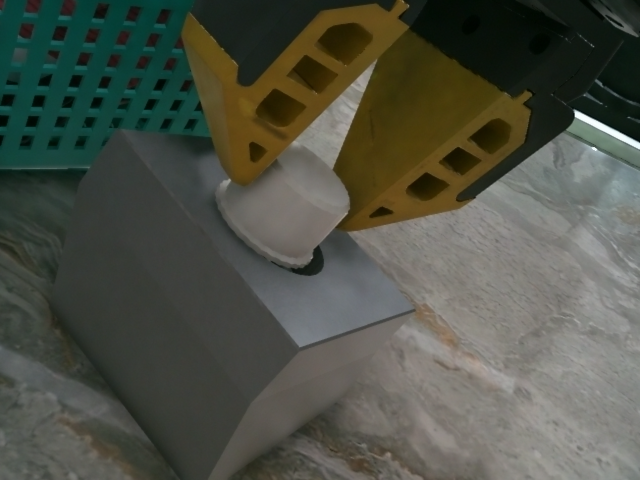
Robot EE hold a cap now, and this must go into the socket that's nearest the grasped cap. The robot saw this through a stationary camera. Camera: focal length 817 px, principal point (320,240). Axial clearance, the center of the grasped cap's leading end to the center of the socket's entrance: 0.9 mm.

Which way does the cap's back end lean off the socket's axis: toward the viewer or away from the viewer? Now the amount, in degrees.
0°

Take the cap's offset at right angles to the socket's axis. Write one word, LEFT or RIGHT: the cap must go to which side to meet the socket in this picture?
RIGHT

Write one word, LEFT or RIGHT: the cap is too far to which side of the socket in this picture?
LEFT

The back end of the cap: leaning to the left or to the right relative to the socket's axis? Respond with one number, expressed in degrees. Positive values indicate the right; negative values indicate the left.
+1

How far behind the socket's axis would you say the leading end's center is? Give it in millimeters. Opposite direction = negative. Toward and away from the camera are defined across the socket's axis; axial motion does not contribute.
-3.9

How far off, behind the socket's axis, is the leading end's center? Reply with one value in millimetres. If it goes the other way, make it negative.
-3.9
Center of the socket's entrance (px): (272,228)
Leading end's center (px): (263,224)
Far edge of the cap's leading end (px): (278,206)
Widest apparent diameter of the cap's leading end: 118 px
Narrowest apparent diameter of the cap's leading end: 49 px
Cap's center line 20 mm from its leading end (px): (308,173)
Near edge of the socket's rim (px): (254,250)
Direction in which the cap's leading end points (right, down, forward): [-0.63, 0.68, 0.39]
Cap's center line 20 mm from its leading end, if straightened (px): (307,172)
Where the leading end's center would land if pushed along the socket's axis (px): (261,226)
